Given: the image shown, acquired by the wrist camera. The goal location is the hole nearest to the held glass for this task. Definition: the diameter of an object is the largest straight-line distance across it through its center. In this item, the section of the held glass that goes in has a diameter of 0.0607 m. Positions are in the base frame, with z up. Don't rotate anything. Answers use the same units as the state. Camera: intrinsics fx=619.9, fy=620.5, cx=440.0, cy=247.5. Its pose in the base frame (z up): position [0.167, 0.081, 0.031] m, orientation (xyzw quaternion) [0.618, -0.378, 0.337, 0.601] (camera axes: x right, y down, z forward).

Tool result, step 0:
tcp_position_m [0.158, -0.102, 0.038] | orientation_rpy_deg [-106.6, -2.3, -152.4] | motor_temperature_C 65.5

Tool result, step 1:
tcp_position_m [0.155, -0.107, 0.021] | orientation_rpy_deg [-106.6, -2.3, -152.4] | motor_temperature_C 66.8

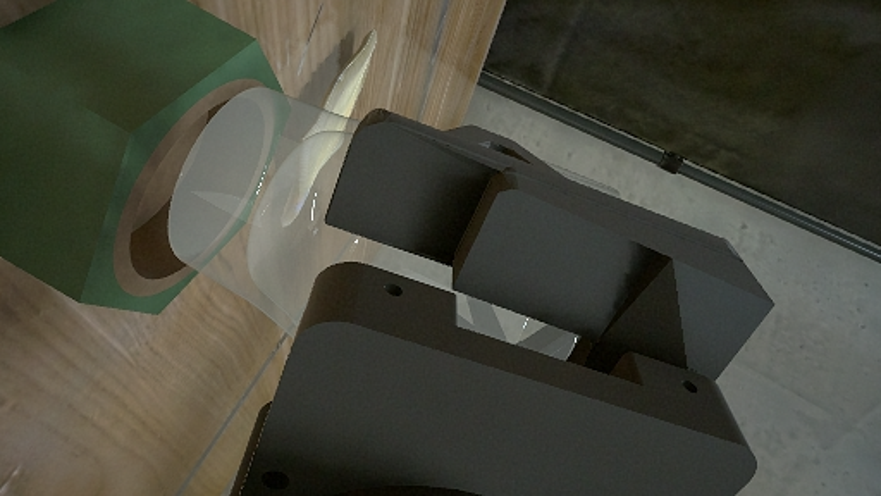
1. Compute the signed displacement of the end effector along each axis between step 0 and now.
[-0.003, -0.005, -0.017]
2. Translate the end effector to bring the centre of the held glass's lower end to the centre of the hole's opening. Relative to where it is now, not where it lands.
[-0.007, 0.000, -0.003]
